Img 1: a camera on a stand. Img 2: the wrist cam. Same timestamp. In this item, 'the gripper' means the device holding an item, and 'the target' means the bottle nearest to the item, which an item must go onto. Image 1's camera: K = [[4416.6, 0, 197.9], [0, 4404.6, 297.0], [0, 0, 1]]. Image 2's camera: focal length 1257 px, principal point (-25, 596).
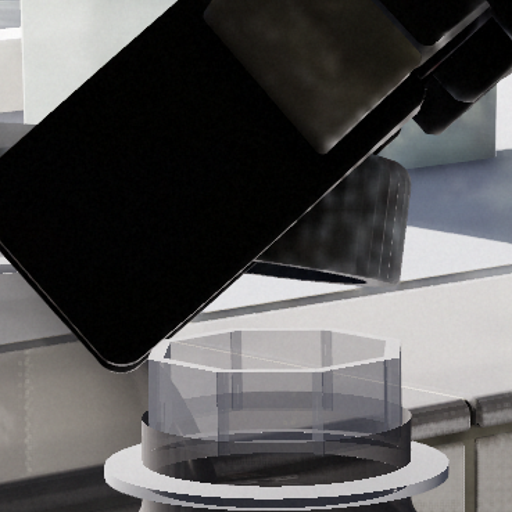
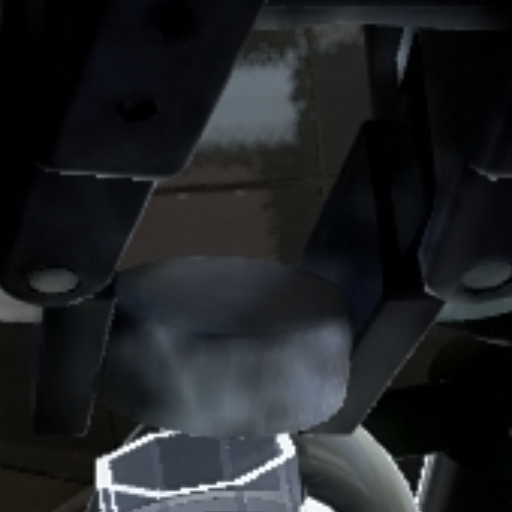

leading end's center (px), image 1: (239, 265)
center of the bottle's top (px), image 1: (275, 348)
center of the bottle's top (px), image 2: (192, 456)
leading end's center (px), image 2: (214, 385)
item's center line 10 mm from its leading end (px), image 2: (223, 303)
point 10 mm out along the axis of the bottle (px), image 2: (181, 375)
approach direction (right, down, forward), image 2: [0.20, 0.89, 0.40]
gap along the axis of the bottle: 7.1 mm
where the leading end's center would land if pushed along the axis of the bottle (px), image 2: (221, 442)
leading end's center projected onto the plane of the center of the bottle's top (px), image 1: (240, 341)
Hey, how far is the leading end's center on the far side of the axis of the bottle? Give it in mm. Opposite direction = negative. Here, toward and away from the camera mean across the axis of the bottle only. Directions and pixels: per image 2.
3.6
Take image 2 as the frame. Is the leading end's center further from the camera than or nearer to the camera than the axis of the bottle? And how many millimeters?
3.6 mm further
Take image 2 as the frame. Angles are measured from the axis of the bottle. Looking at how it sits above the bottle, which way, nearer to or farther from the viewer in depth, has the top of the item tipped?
Toward the viewer
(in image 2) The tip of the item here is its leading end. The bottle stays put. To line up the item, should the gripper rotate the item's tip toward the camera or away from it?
Rotate the tip 7° toward the camera.
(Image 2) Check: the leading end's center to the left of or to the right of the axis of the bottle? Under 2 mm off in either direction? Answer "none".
right
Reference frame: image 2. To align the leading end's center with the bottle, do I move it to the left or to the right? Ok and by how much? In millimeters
3.6 mm left
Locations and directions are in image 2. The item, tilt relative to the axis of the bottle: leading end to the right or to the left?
left
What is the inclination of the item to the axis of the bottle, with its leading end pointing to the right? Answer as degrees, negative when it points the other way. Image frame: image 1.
-8
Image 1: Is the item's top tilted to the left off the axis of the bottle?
no
